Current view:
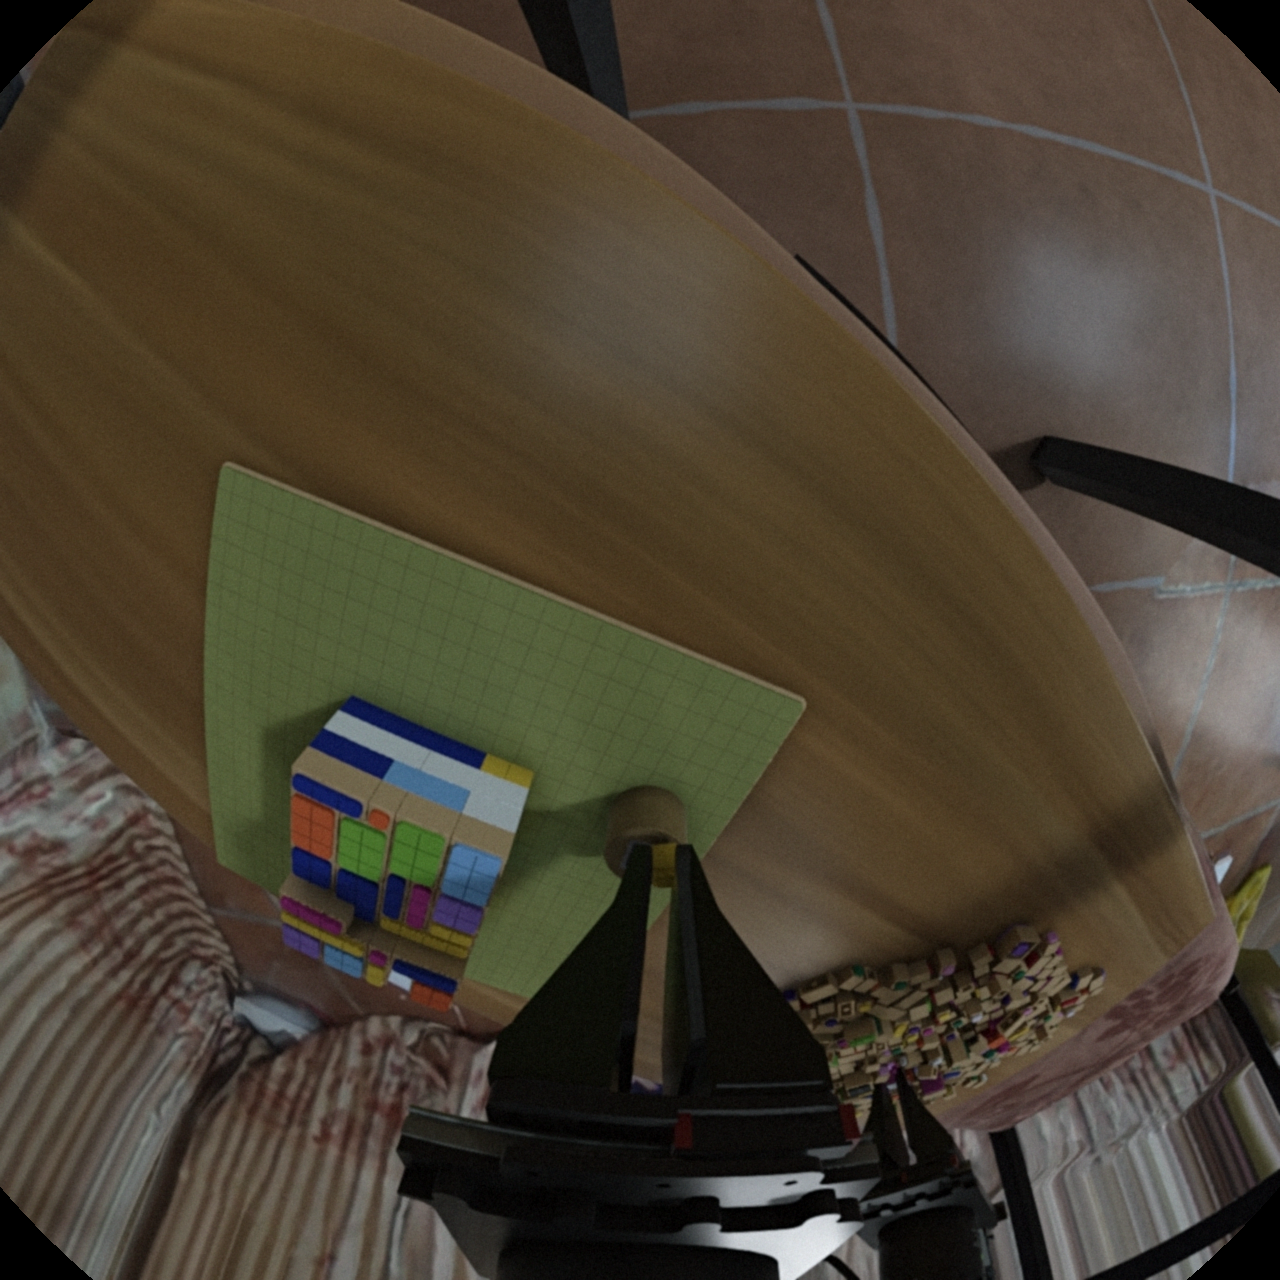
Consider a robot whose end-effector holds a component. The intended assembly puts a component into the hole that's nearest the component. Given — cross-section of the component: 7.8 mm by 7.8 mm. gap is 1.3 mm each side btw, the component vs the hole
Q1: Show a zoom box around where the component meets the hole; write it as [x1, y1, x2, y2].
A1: [590, 780, 740, 930]
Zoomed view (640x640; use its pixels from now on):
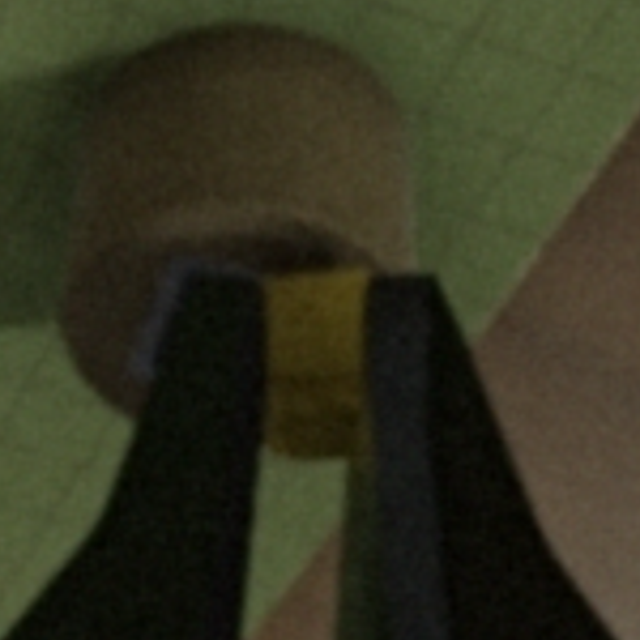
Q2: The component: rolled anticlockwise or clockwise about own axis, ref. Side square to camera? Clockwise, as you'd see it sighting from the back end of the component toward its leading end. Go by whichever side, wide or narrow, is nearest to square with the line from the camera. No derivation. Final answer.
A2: anticlockwise
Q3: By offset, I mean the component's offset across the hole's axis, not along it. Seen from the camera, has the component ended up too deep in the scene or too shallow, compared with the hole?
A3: Too shallow
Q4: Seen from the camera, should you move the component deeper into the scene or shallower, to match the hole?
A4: Deeper
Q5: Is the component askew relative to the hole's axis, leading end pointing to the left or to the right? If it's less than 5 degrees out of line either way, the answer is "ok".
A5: ok
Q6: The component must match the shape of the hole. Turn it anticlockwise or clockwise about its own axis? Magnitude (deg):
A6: clockwise, 26.1 degrees
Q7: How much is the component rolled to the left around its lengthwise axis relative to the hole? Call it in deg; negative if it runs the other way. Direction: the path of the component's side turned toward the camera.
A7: 26.1
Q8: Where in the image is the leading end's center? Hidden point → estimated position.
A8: (322, 313)
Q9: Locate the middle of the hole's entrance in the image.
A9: (237, 334)
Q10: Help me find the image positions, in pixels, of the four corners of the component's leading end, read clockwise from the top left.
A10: (255, 279), (370, 267), (387, 346), (275, 357)
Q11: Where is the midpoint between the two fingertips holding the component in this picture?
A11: (310, 428)
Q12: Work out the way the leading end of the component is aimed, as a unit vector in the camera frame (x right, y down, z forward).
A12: [0.05, -0.41, 0.91]
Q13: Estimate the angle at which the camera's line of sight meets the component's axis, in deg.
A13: 45.0 degrees
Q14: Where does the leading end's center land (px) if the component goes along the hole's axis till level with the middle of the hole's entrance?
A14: (322, 291)
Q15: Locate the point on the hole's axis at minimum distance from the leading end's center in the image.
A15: (236, 356)
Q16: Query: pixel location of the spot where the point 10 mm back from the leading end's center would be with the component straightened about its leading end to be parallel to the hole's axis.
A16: (321, 420)
